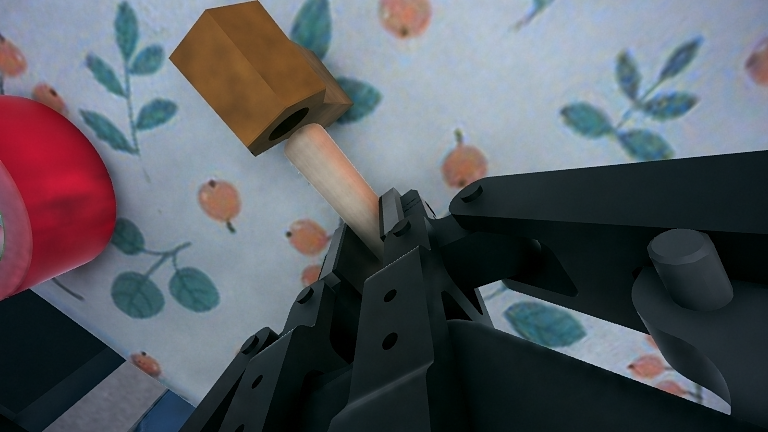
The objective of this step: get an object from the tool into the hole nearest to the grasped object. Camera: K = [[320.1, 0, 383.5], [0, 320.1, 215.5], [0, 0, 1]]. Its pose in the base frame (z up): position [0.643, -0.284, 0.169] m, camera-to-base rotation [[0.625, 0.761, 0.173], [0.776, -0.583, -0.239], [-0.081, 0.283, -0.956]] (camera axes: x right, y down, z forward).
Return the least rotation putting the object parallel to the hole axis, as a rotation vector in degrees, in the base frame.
[0, -7, 1]

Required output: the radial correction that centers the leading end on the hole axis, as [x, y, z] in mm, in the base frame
[0.0, 0.4, 1.6]

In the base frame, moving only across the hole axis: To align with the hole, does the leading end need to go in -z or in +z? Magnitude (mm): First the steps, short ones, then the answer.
Move right ≈ 0.0 mm, along [0.00, 0.96, -0.29]
Move away from the camera ≈ -1.7 mm, along [0.00, -0.29, -0.96]
z: 0.0 × -0.29 + -1.7 × -0.96 = 1.6 mm
So: 1.6 mm +z

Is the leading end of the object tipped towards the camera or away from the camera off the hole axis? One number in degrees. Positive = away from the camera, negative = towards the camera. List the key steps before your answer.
If it were straight, the object would be seen about 79° from end-on
It's seen about 87° from end-on
Its rear end leans 87 - 79 = 8° away from the camera, so its leading end points towards the camera
So: -8

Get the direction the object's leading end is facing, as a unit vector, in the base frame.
[-0.99, 0.02, 0.13]

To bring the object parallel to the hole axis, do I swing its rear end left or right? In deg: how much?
1 degree left
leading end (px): (295, 131)
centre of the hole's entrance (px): (289, 124)
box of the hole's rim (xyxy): [268, 107, 309, 140]
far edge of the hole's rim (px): (292, 128)
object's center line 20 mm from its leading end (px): (334, 177)
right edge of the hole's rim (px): (309, 108)
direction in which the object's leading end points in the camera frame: [-0.61, -0.73, -0.30]
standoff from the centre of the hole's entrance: 2.8 mm
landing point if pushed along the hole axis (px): (289, 125)
